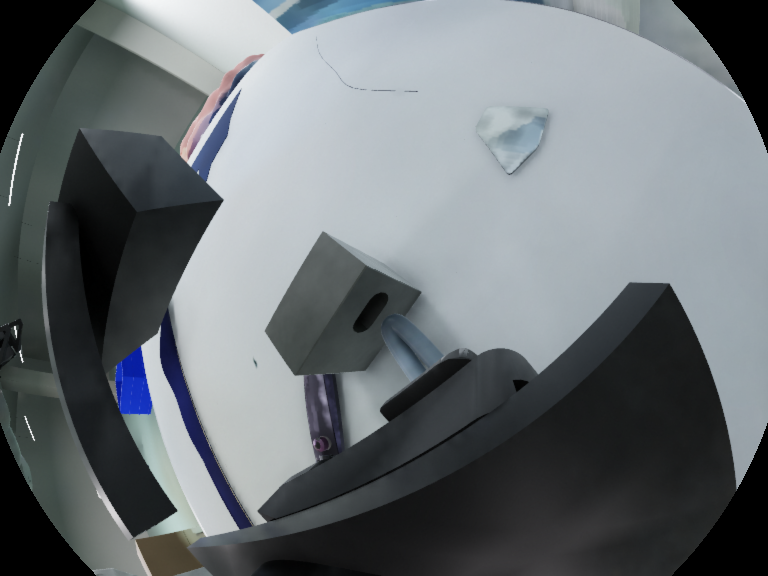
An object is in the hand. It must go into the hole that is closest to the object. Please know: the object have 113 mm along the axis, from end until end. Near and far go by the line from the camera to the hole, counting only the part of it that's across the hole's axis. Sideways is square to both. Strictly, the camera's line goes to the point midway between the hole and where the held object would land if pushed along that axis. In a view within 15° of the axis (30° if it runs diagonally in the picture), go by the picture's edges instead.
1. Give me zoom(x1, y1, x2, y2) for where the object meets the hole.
zoom(340, 250, 470, 380)
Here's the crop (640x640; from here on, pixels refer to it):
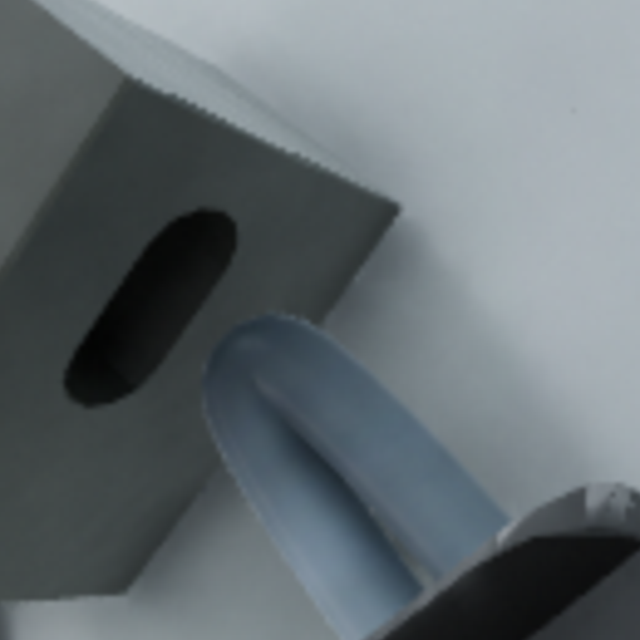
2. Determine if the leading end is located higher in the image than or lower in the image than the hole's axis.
Higher
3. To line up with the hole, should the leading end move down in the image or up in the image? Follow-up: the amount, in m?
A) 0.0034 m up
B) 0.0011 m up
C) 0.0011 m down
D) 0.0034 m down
D
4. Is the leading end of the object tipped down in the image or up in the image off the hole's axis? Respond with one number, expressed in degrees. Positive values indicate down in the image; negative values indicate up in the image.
-10
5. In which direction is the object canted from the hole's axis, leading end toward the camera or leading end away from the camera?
Toward
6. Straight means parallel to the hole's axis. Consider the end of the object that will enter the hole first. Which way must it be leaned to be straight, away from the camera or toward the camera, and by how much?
Away from the camera, 9°
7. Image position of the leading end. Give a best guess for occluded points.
[229, 333]
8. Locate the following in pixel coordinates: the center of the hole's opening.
[152, 310]
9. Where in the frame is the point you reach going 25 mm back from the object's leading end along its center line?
[390, 536]
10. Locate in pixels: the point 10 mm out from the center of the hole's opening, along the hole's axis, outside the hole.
[219, 372]
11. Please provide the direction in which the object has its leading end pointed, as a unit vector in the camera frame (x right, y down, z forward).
[-0.59, -0.72, 0.38]
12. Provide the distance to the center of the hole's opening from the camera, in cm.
13.6 cm
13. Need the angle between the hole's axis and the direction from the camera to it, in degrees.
60°
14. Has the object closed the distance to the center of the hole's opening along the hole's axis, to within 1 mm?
No
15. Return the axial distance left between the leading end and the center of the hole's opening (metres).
0.0078 m
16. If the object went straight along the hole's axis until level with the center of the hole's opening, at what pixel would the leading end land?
[176, 286]
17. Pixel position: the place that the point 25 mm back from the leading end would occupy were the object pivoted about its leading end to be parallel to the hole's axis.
[418, 498]
